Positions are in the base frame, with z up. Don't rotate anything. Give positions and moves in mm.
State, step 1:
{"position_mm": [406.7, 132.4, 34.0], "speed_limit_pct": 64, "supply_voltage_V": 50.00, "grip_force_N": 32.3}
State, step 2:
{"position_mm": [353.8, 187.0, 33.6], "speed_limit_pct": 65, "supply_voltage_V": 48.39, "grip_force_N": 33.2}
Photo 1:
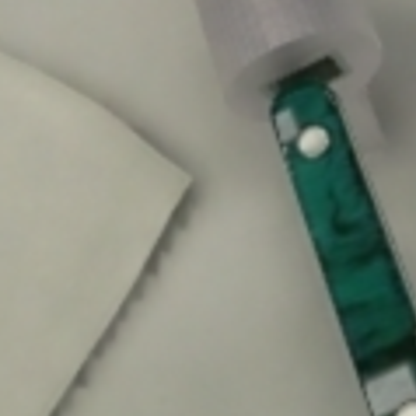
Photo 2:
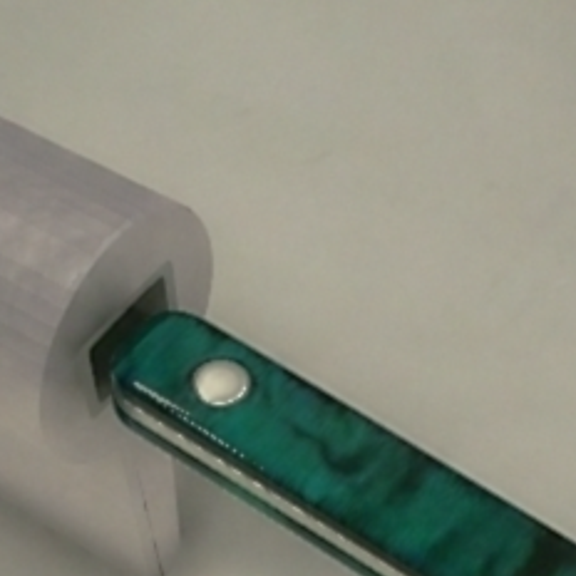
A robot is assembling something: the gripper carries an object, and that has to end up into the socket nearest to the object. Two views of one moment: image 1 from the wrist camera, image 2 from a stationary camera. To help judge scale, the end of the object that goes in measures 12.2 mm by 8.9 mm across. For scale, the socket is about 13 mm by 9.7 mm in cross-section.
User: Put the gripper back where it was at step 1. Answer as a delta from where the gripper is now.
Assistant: [52.9, -54.6, 0.4]

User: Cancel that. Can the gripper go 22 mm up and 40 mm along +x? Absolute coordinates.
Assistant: [393.8, 187.0, 55.6]
